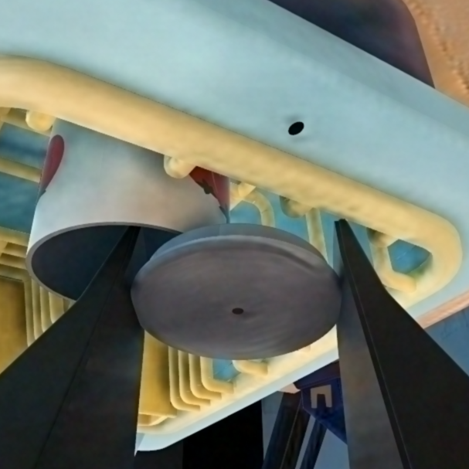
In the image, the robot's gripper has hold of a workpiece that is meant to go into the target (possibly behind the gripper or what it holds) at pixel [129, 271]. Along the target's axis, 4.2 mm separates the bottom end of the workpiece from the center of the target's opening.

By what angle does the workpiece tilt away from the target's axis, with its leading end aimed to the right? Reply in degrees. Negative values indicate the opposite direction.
3
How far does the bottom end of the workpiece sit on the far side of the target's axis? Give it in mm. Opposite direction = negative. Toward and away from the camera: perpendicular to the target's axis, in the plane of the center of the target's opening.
-4.4
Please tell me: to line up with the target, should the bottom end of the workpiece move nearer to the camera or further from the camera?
Further
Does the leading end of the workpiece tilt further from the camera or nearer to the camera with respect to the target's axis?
Further
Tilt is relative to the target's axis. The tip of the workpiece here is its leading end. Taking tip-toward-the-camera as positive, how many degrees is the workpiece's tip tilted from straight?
-8 degrees
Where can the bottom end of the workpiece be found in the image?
[239, 281]
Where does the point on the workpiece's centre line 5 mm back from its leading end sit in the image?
[238, 300]
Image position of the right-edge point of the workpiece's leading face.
[329, 286]
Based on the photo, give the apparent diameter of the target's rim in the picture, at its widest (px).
192
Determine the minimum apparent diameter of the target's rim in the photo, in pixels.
86
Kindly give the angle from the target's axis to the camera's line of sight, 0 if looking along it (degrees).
63
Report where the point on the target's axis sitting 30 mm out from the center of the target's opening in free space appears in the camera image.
[116, 404]
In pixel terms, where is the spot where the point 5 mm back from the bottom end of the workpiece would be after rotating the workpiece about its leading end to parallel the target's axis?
[239, 302]
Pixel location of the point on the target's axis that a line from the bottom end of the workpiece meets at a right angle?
[127, 288]
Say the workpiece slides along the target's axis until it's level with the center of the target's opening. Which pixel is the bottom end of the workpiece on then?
[238, 264]
